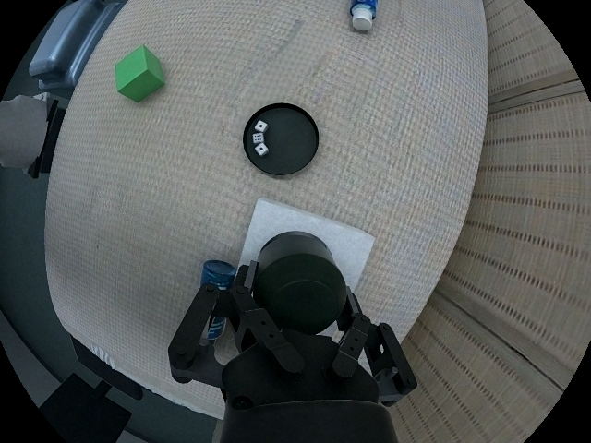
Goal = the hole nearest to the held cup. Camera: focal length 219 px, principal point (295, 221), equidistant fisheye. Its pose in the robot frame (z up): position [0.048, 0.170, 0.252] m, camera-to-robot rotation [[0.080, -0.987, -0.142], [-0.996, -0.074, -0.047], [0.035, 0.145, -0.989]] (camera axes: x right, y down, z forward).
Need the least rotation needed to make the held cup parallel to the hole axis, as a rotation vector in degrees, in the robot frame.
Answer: [-3, 0, 0]

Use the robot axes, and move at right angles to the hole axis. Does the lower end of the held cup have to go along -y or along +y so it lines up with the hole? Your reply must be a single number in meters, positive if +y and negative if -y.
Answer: -0.0005

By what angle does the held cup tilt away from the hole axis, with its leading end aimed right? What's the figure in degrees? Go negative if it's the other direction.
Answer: -3.3

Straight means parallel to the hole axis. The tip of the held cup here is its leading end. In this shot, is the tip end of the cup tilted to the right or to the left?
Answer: It's tilted to the left.

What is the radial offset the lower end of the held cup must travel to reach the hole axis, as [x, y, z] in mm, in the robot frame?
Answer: [1.4, -0.5, 0.0]
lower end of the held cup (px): (294, 274)
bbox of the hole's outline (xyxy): [255, 230, 334, 303]
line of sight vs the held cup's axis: 23.0°
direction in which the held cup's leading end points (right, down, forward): [-0.09, -0.15, 0.98]
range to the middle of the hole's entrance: 21.6 cm
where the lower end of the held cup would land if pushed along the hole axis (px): (294, 270)
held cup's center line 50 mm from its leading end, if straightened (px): (297, 299)
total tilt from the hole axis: 3.3°
